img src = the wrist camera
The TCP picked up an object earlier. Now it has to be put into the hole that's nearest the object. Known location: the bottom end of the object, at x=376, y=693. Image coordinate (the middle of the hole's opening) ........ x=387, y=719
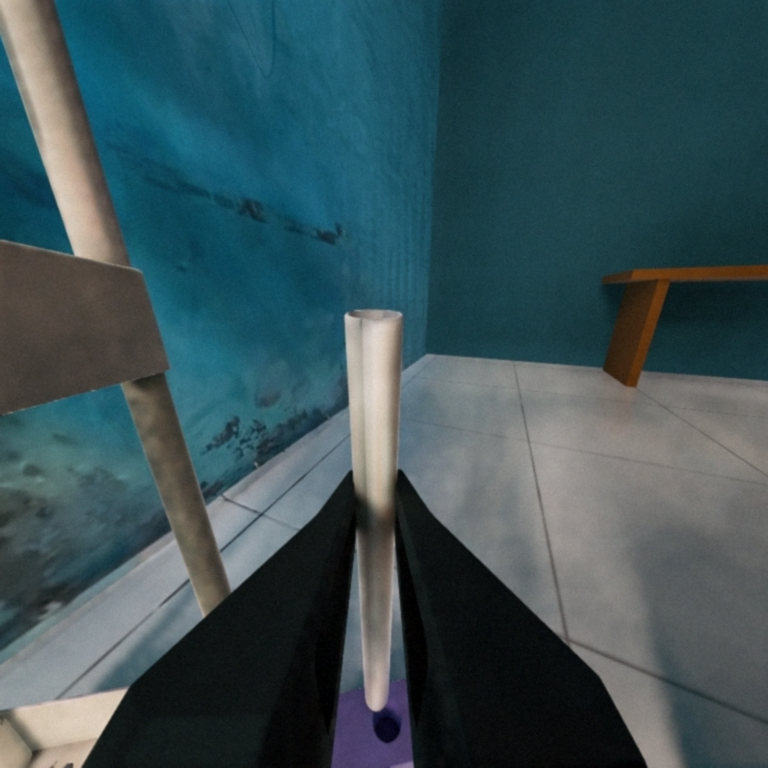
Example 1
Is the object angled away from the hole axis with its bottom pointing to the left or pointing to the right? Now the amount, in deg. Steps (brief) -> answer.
Bottom at x=376, y=693
50 mm back along its center line: x=376, y=658
If it were straight, that would be at x=375, y=645
The difference has a component of 0.7 px to the right
At about 1.69 px/mm, that's 0.7 / 1.69 = 0.4 mm
Its tail end leans asin(0.4 / 50) = 0° that way
So: 0°
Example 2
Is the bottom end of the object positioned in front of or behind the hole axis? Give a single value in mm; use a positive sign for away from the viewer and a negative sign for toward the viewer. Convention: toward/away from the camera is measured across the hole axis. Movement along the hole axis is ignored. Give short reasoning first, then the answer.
Bottom at x=376, y=693, hole at x=387, y=719
Gap along the axis ≈ 24.9 mm
Pushed straight in, it lands at x=377, y=713
Its miss has a component of 5.8 px away from the viewer
Scale that way ≈ 2.23 px/mm
Offset = 5.8 / 2.23 = 2.6 mm
So: 2.6
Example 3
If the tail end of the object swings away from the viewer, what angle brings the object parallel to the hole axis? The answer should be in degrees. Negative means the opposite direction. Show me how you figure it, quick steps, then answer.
If it were straight, the object would be seen about 22° from end-on
It's seen about 15° from end-on
Its tail end leans 22 - 15 = 7° toward the viewer, so its bottom points away from the viewer
So: 7
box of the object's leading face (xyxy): [364, 676, 388, 711]
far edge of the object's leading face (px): x=376, y=676
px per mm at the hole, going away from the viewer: 2.3
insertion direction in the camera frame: [0.00, 0.95, 0.31]
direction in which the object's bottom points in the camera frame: [-0.01, 0.91, 0.42]
